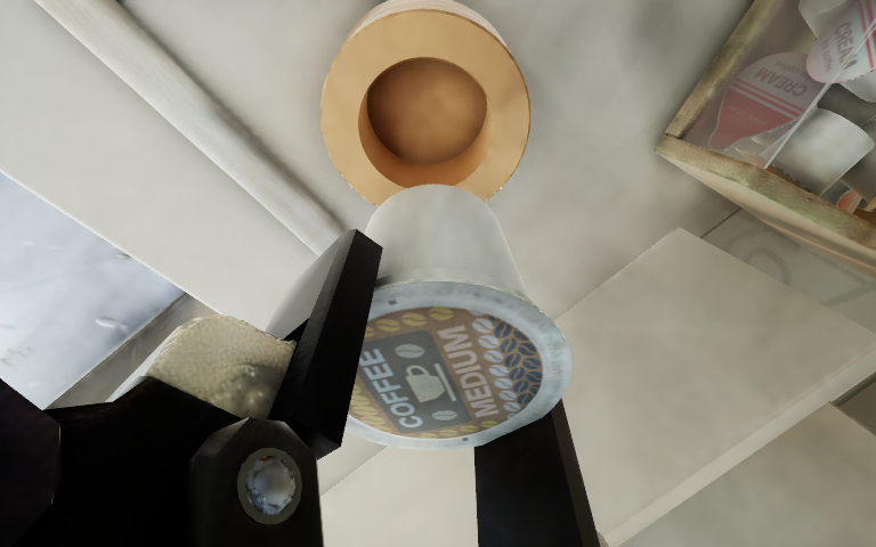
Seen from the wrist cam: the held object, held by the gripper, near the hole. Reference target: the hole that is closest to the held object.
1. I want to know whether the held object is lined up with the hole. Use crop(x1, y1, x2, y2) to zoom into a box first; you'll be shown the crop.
crop(200, 0, 690, 490)
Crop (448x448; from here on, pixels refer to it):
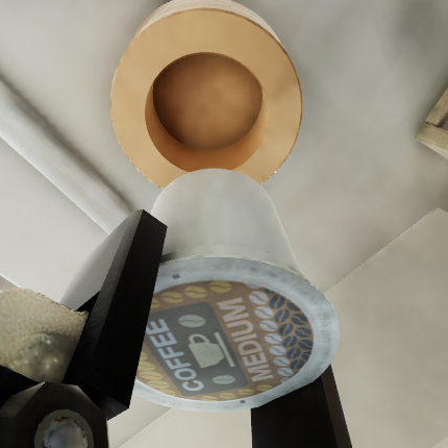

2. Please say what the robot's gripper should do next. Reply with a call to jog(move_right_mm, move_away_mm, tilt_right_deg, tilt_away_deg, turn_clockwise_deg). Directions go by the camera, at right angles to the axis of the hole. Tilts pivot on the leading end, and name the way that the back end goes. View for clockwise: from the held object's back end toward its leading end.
jog(-3.0, -17.8, -1, 0, 0)
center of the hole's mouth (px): [206, 119]
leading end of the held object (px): [213, 222]
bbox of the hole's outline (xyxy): [144, 52, 268, 174]
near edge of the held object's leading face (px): [215, 166]
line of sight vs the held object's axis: 36°
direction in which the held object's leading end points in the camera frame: [-0.02, -0.64, 0.77]
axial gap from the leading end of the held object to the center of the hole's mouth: 34.4 mm
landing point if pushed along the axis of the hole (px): [214, 168]
